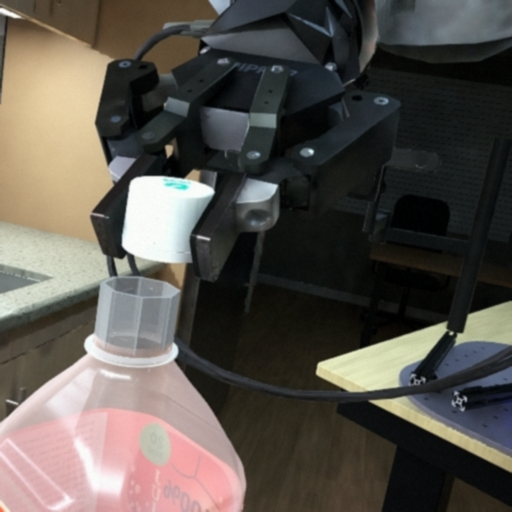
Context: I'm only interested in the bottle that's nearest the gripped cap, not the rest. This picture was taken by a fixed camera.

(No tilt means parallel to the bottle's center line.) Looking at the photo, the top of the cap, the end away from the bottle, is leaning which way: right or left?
left
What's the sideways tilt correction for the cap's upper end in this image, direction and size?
Right, 2°
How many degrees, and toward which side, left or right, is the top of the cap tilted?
2 degrees, left
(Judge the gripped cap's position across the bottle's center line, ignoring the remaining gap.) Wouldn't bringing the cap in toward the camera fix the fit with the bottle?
Yes
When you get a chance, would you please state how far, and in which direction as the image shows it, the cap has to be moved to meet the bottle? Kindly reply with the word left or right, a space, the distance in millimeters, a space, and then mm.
left 7 mm
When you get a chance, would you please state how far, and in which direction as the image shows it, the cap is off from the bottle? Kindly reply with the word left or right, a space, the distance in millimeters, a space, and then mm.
right 7 mm
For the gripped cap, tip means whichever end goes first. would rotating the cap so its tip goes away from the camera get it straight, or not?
no
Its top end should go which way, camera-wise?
Away from the camera.
